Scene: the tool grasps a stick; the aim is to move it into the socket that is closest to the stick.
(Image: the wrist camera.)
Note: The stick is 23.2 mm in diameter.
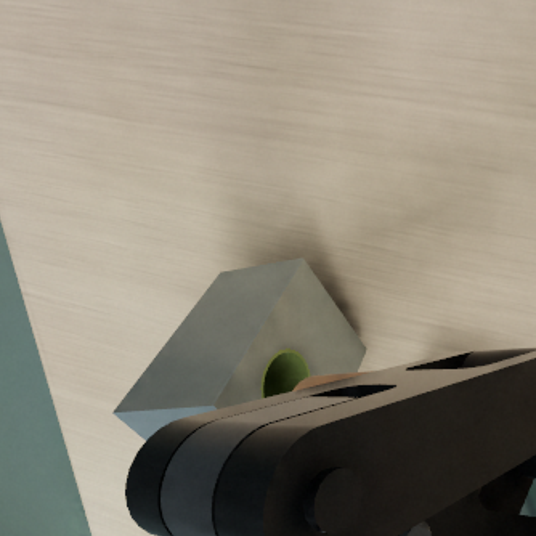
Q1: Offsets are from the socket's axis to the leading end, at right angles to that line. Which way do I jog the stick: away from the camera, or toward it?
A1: away
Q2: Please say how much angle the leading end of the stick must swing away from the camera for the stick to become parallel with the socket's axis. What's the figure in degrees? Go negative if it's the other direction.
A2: -12
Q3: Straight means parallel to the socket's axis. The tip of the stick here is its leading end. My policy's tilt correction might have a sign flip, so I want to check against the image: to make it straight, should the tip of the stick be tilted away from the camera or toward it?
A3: The tip should be tilted toward the camera.
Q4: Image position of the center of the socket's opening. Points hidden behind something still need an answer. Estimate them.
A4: (287, 386)
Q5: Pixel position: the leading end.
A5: (311, 409)
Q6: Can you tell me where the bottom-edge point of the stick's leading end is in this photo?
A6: (311, 444)
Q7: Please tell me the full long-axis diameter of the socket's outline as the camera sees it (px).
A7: 69 px
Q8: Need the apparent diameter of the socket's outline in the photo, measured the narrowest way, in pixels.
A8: 45 px
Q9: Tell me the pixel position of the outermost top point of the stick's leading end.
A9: (312, 375)
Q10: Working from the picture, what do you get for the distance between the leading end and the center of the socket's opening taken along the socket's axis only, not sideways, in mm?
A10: 16.5 mm
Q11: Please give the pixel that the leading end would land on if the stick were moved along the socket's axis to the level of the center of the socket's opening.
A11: (274, 411)
